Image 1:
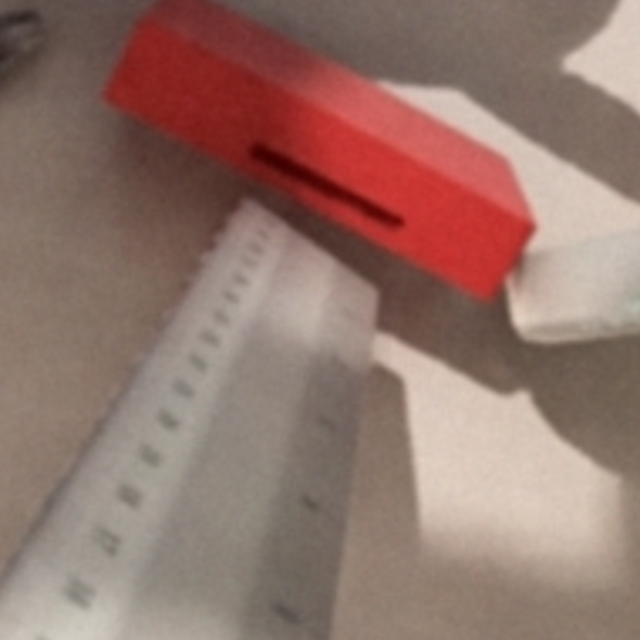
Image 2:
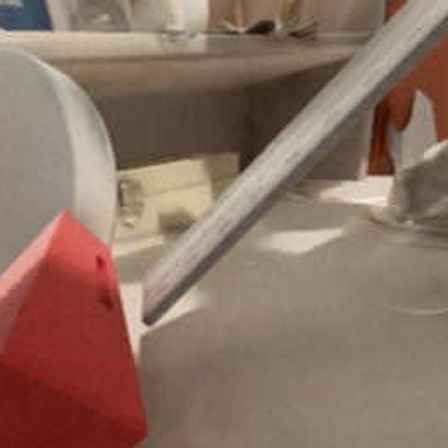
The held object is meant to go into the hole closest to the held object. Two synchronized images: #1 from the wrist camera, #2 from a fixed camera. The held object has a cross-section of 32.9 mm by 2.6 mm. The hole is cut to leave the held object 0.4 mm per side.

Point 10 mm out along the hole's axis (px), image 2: [132, 248]
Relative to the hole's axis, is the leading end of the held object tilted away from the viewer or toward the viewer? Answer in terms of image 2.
Away
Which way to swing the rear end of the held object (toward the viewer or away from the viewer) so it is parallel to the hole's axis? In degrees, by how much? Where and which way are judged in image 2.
Away, 5.3 degrees
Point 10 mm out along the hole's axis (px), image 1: [326, 202]
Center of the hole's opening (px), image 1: [327, 187]
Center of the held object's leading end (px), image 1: [309, 247]
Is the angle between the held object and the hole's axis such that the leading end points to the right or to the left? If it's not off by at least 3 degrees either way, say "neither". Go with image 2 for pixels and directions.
neither
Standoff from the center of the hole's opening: 0.2 cm
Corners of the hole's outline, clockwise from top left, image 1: [255, 140], [406, 220], [397, 234], [247, 155]
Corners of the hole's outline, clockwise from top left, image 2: [96, 253], [105, 262], [112, 312], [98, 301]
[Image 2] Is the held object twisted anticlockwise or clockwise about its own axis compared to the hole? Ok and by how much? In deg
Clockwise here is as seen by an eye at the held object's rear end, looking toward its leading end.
Clockwise, 6.8 degrees
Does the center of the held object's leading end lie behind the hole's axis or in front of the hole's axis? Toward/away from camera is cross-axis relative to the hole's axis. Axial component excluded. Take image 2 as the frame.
Behind
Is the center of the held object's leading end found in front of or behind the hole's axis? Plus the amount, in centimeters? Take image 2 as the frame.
Behind, 0.6 cm
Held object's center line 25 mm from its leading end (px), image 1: [297, 282]
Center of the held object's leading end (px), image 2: [145, 299]
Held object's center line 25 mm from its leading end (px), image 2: [213, 230]
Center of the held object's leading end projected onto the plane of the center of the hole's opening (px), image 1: [309, 244]
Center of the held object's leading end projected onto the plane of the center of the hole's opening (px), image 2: [139, 304]
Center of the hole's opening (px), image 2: [103, 278]
